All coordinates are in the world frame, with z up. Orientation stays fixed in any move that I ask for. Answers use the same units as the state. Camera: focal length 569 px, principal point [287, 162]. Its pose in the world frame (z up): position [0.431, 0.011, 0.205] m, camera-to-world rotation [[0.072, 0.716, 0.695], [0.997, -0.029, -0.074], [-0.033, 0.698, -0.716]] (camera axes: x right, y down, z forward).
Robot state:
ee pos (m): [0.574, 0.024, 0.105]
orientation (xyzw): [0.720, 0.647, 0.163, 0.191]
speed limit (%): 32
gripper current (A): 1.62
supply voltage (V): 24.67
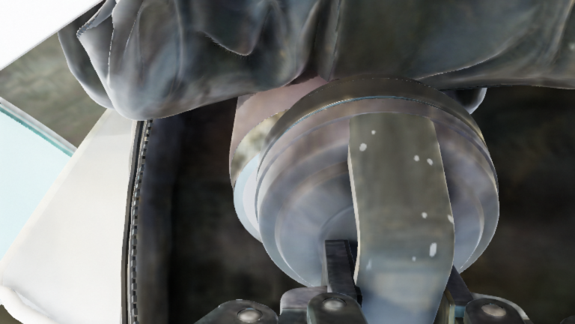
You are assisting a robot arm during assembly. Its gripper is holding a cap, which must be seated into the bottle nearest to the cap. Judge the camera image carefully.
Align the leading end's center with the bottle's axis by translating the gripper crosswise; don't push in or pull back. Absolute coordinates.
[0.606, 0.010, 0.105]

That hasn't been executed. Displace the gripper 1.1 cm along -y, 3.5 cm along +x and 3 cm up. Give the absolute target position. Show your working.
Now at [0.574, 0.024, 0.105]
Move by [0.035, -0.011, 0.030]
x: 0.574 + 0.035 = 0.609
y: 0.024 - 0.011 = 0.013
z: 0.105 + 0.030 = 0.135
=> [0.609, 0.013, 0.135]

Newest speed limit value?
32%
